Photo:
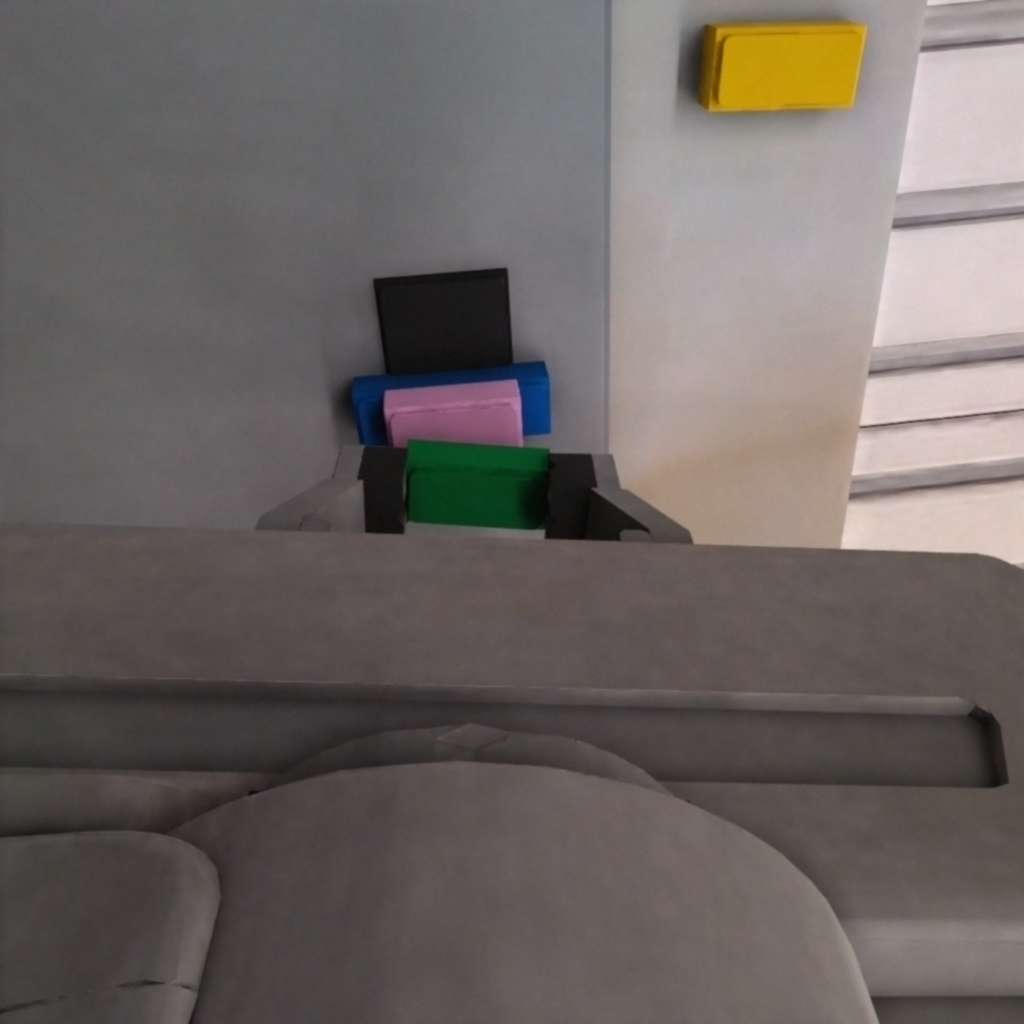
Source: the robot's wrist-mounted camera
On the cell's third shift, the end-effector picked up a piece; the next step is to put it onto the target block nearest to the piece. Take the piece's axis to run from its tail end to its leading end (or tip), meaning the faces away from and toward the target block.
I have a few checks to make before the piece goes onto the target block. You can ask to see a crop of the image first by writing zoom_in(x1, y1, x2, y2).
zoom_in(270, 290, 590, 610)
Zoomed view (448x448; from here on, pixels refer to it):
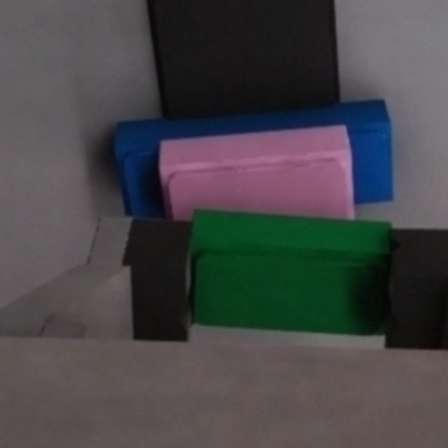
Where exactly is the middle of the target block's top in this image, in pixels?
(259, 205)
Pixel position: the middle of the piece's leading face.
(290, 256)
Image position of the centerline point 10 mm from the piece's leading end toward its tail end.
(289, 291)
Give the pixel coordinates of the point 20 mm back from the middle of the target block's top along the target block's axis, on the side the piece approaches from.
(264, 267)
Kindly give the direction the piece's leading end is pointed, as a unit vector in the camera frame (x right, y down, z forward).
[-0.01, -0.58, 0.82]
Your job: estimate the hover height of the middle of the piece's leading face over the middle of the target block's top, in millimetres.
10.7 mm
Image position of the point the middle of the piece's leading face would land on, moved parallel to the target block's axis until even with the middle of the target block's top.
(286, 224)
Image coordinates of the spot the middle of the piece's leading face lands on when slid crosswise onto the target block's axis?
(262, 237)
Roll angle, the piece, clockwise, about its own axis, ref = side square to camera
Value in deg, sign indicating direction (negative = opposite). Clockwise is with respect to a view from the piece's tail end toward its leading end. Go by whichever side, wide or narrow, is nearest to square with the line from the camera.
2
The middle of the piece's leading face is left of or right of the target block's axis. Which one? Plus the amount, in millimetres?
right, 4.2 mm
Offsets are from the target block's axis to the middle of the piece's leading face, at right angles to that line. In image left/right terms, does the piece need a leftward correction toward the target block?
Yes
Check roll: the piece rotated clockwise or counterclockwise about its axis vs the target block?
clockwise
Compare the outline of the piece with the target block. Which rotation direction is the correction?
Counterclockwise
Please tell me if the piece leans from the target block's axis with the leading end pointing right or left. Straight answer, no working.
right
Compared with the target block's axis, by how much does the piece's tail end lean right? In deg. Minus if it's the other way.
-5
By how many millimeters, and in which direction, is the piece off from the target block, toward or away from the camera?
4.2 mm away from the camera
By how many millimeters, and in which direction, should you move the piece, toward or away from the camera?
4.2 mm toward the camera
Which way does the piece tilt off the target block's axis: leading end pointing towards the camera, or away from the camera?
towards
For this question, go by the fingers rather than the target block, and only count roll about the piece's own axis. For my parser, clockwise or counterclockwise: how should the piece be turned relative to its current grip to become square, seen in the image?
counterclockwise
